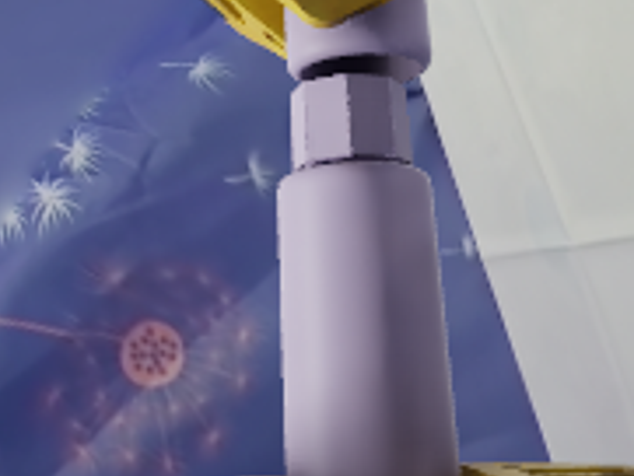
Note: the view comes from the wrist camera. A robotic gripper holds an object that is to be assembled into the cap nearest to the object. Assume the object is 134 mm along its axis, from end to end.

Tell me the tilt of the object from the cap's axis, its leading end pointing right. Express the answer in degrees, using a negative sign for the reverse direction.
0

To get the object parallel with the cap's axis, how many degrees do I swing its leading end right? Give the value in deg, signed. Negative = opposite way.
0

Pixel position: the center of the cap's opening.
(360, 72)

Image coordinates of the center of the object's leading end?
(347, 91)

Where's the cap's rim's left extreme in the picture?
(298, 77)

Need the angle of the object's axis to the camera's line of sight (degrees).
73 degrees

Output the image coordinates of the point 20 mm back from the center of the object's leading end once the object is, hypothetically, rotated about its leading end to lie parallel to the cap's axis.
(357, 231)

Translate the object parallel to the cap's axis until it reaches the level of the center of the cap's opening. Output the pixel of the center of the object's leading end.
(346, 73)

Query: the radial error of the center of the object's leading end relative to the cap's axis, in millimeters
2 mm
